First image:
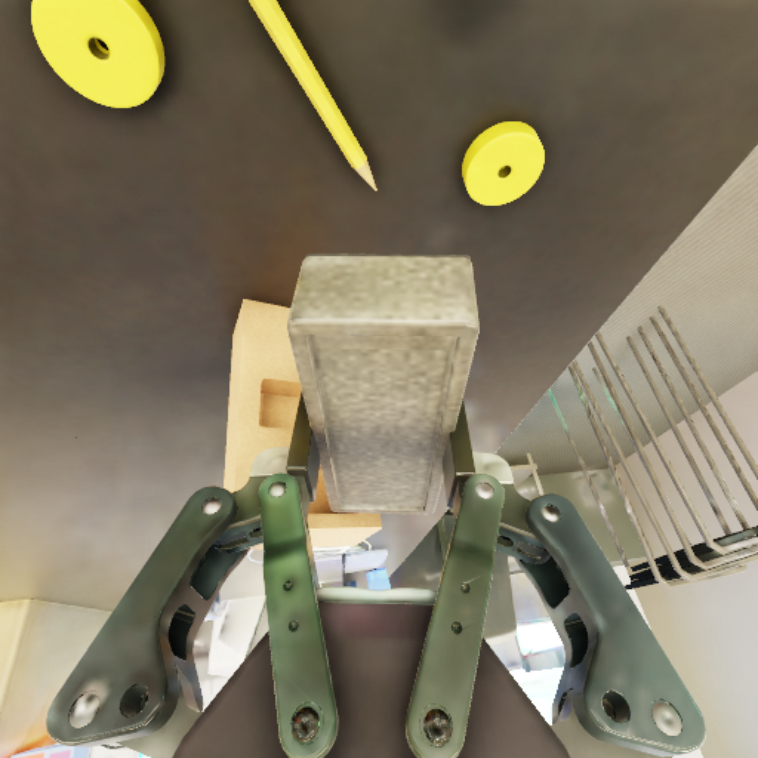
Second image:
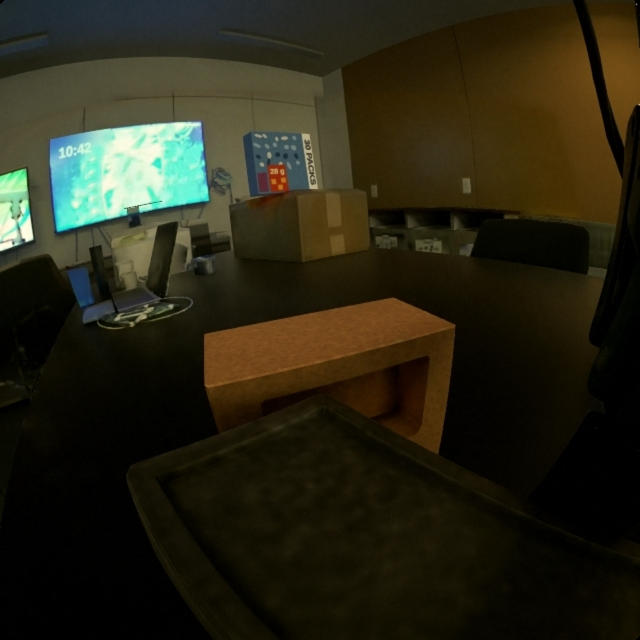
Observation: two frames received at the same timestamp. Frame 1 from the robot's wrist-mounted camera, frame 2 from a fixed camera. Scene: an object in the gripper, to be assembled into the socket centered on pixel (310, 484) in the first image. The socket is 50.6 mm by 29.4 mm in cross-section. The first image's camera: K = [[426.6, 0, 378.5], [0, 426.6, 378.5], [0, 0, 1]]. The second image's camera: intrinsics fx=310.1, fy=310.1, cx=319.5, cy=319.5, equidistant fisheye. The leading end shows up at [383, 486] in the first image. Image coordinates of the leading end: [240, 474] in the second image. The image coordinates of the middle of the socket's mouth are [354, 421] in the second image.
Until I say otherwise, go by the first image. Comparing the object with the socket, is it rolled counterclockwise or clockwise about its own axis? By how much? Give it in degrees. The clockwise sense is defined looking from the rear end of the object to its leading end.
10° clockwise
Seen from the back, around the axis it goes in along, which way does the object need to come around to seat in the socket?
Counterclockwise
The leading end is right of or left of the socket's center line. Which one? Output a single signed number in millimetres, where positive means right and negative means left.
33.8
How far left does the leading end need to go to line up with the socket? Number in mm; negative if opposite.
33.8
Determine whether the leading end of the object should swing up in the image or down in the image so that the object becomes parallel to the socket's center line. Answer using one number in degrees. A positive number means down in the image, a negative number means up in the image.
-1
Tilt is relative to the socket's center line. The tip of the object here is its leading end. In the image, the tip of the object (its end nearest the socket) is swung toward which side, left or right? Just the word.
right
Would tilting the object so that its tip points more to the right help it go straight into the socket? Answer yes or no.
no
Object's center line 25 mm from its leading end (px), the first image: [383, 464]
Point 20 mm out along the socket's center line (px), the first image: [323, 468]
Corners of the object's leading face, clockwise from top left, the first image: [337, 459], [431, 461], [434, 515], [332, 513]
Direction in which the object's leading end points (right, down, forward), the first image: [0.01, 0.60, 0.80]
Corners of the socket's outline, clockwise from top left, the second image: [257, 401], [429, 354], [422, 431], [276, 481]
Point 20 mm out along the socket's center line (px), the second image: [390, 466]
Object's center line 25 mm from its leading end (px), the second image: [321, 547]
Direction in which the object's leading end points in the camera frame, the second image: [-0.71, -0.25, 0.66]
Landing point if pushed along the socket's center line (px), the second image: [233, 439]
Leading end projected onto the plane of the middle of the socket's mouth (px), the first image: [373, 494]
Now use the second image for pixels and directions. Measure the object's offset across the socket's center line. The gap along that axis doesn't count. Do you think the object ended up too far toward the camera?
Yes
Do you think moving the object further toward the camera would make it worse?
Yes
